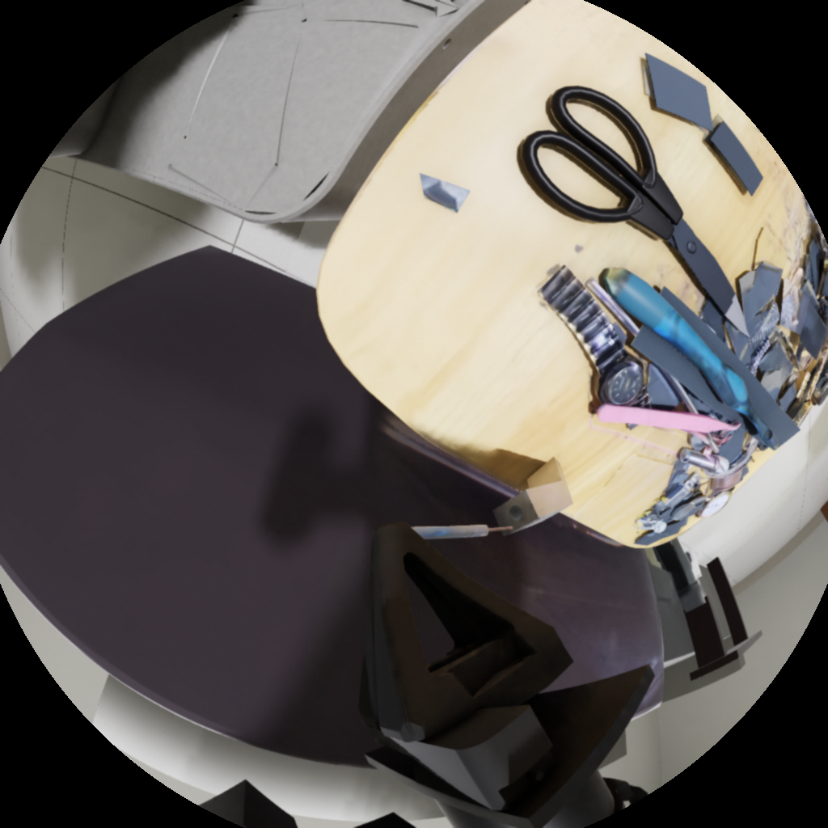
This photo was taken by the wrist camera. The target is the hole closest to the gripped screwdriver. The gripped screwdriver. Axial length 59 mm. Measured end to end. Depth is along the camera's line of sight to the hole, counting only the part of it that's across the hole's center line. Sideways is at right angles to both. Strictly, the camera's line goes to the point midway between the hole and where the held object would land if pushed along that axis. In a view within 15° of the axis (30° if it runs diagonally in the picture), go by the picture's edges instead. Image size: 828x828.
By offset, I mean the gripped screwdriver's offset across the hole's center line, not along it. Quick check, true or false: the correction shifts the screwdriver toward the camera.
False

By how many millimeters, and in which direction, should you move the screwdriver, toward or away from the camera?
2.2 mm away from the camera

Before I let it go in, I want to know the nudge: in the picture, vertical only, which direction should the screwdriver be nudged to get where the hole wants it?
Up

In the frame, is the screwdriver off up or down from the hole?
down

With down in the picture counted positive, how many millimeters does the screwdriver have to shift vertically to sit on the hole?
-6.7 mm

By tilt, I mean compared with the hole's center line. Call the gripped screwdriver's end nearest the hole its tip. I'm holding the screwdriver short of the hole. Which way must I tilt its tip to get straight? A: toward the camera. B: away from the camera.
B

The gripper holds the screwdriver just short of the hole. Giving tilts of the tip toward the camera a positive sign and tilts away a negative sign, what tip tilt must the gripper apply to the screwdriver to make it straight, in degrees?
-18°

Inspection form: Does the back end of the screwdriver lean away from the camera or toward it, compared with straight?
The back end leans 18° away from the camera.

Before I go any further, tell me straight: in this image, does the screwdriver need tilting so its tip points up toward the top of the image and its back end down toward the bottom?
Yes
